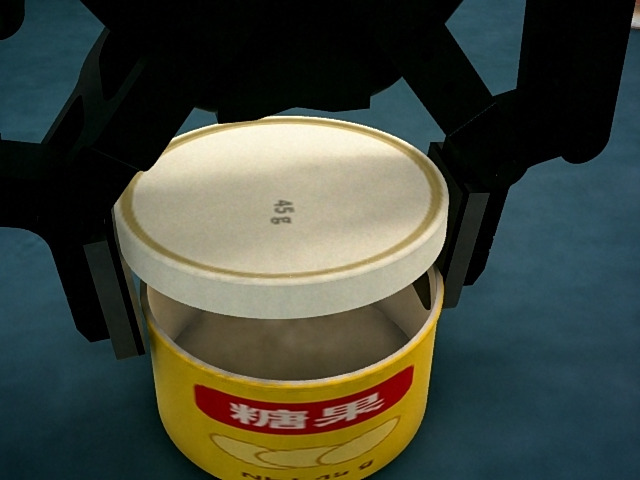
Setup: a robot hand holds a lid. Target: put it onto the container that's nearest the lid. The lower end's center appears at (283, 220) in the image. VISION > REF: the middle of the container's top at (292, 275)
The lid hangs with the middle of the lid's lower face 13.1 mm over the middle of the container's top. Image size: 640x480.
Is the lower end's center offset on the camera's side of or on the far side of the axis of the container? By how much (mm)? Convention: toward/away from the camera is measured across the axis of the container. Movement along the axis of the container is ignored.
4 mm to the far side
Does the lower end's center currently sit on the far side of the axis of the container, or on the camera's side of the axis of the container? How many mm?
4 mm to the far side
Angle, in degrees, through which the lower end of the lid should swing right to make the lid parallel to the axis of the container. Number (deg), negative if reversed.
-0.9
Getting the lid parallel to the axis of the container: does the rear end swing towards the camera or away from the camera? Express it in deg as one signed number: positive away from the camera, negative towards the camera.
-4.8
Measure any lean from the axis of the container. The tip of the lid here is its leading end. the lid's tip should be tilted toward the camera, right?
no
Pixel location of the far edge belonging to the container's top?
(291, 188)
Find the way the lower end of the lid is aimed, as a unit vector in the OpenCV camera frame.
[0.00, 0.84, 0.54]
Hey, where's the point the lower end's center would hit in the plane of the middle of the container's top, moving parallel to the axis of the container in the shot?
(283, 263)
